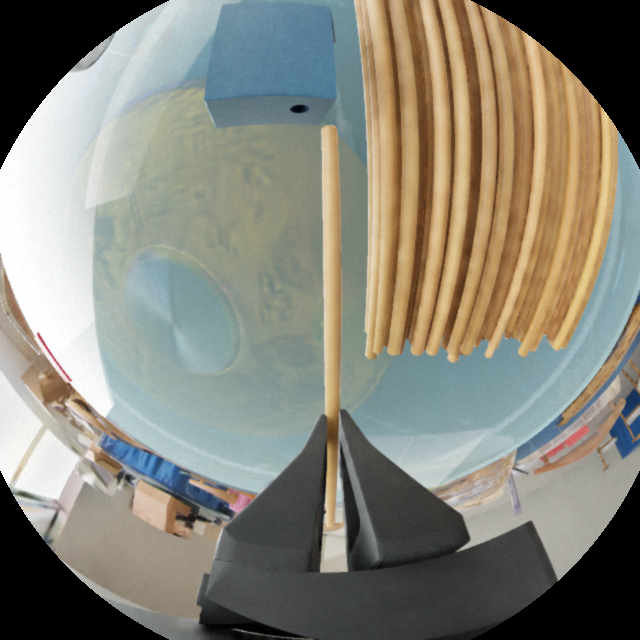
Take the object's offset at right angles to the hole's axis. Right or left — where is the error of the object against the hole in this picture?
Right

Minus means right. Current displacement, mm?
-9.8 mm
